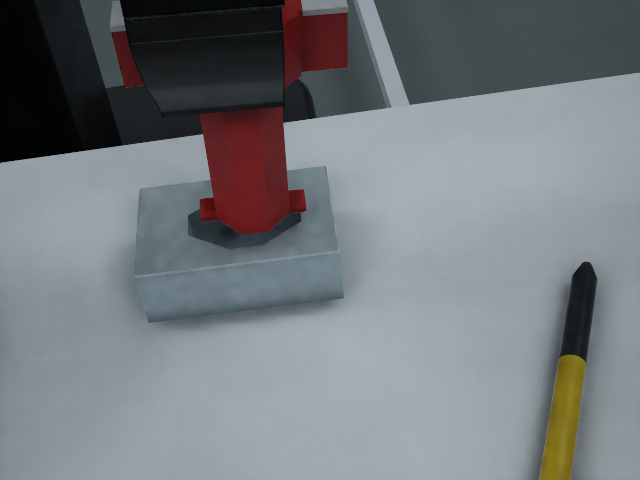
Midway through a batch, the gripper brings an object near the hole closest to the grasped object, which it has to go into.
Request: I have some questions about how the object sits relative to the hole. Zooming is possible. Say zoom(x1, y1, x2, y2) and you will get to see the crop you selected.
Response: zoom(180, 70, 390, 280)
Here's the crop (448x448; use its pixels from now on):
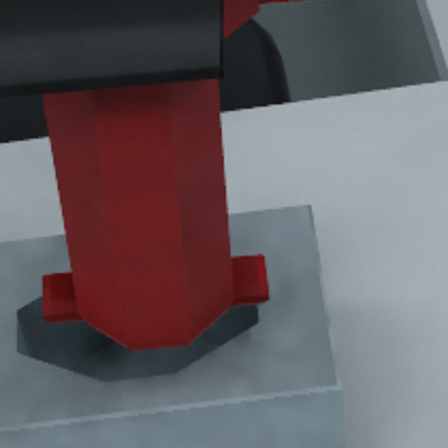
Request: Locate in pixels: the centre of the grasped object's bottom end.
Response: [156, 299]
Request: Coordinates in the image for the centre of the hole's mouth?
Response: [136, 316]
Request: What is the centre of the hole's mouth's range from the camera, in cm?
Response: 25.0 cm
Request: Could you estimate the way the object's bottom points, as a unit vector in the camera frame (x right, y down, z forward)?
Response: [0.02, 0.66, 0.75]
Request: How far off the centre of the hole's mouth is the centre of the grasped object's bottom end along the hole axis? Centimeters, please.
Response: 0.43 cm
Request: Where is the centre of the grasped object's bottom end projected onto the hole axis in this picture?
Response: [132, 292]
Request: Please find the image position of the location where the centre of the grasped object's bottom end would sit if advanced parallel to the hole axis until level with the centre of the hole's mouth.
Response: [160, 322]
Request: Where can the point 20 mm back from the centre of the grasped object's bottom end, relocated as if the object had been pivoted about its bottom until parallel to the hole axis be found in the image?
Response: [136, 182]
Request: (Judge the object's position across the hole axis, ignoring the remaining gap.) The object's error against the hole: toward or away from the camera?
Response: Toward
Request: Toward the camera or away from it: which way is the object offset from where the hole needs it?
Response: Toward
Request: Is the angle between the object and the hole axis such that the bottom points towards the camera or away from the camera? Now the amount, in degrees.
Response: 3.6° away
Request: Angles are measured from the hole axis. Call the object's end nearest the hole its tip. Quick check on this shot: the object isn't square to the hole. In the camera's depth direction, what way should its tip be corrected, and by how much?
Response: Toward the camera, 3.6°
